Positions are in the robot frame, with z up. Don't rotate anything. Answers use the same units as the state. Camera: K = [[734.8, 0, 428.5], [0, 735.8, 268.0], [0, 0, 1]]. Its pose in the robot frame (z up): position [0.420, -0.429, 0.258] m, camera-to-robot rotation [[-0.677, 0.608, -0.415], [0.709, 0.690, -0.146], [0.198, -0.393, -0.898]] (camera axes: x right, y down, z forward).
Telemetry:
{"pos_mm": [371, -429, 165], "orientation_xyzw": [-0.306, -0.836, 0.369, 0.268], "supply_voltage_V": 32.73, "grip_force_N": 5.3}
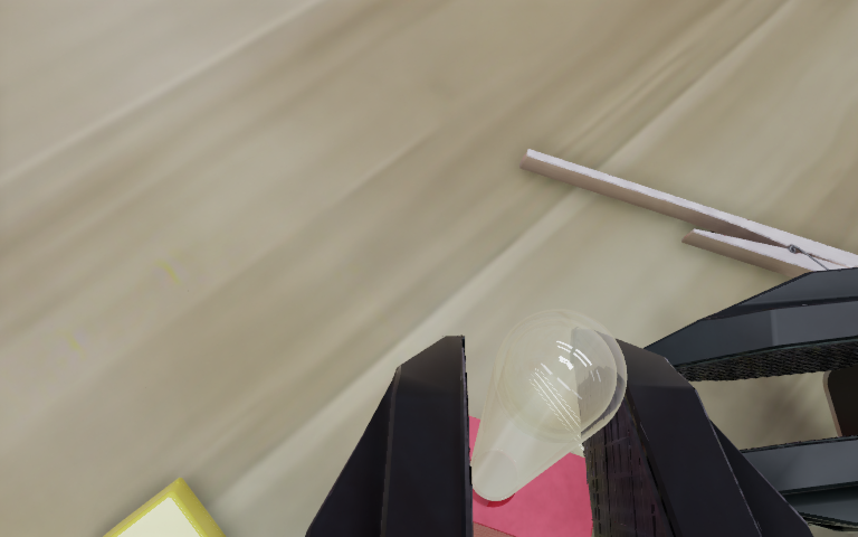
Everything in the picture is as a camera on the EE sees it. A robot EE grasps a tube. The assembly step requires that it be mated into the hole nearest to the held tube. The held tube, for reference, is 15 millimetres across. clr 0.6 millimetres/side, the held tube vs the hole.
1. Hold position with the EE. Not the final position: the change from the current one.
[0, 0, 0]
